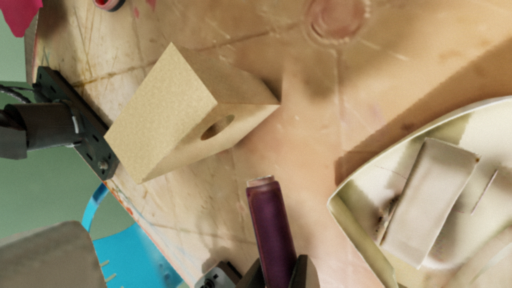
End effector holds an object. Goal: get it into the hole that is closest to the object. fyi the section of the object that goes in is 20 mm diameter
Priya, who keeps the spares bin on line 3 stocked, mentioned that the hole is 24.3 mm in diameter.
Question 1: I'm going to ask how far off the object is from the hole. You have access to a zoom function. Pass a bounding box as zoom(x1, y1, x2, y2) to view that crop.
zoom(170, 38, 420, 288)
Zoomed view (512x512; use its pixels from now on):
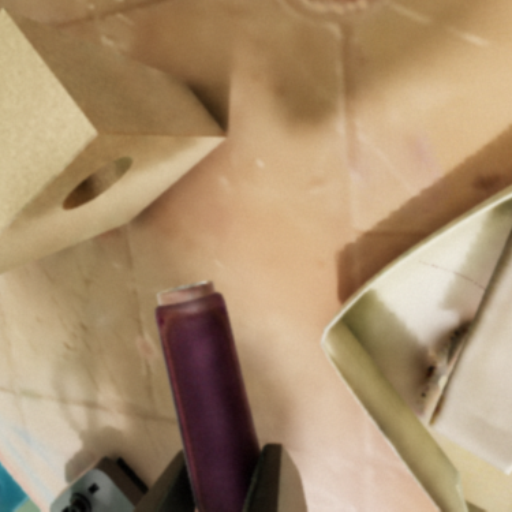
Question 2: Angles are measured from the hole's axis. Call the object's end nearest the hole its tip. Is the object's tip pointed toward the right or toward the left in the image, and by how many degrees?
Toward the right, 24°
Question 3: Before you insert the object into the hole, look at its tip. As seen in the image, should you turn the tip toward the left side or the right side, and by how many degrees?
The left side, 24 degrees
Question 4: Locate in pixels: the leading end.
(184, 286)
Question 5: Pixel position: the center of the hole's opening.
(98, 183)
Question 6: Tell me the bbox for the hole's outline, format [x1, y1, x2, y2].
[62, 156, 133, 209]
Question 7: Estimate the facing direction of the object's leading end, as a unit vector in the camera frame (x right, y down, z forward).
[-0.22, -0.97, 0.10]
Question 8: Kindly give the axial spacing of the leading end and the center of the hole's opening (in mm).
38.0 mm
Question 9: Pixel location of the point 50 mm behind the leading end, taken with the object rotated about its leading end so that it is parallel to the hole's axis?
(297, 436)
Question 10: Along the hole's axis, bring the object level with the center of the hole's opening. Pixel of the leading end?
(104, 179)
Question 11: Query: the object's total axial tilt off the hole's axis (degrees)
24°
